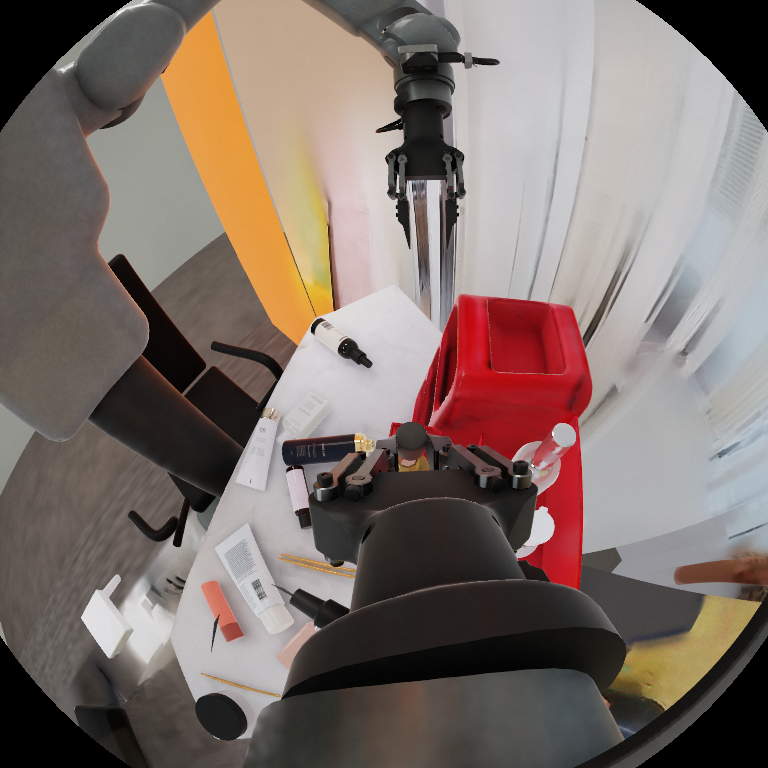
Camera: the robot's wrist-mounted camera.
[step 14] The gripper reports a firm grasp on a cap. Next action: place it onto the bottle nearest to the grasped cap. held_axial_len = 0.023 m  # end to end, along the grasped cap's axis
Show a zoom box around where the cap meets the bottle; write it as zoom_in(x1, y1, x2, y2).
zoom_in(350, 400, 450, 500)
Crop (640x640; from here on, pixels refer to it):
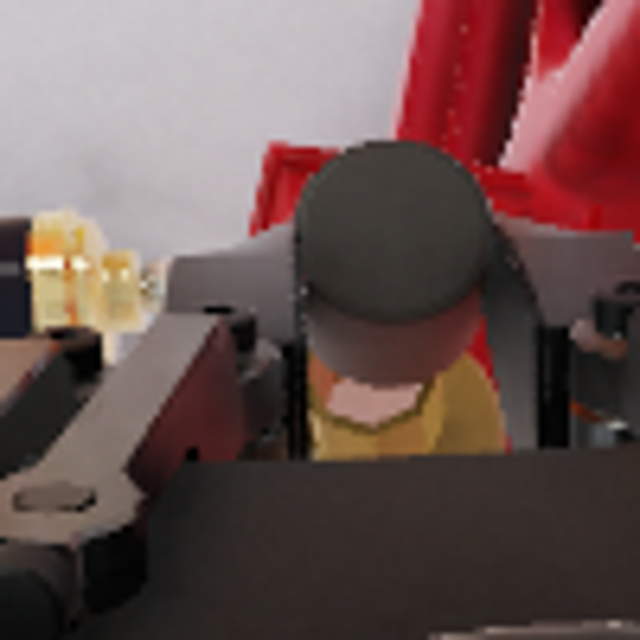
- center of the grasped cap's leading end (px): (388, 303)
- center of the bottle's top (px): (367, 369)
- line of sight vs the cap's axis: 21 deg
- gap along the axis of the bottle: 10.6 mm
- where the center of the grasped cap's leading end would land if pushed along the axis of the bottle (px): (392, 335)
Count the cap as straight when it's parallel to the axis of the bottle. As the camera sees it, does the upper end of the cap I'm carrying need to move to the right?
No
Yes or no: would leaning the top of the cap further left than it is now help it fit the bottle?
yes
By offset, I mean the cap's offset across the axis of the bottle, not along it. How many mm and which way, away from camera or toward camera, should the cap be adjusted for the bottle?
3.9 mm toward the camera.
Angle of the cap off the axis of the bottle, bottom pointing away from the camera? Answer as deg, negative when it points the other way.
+2
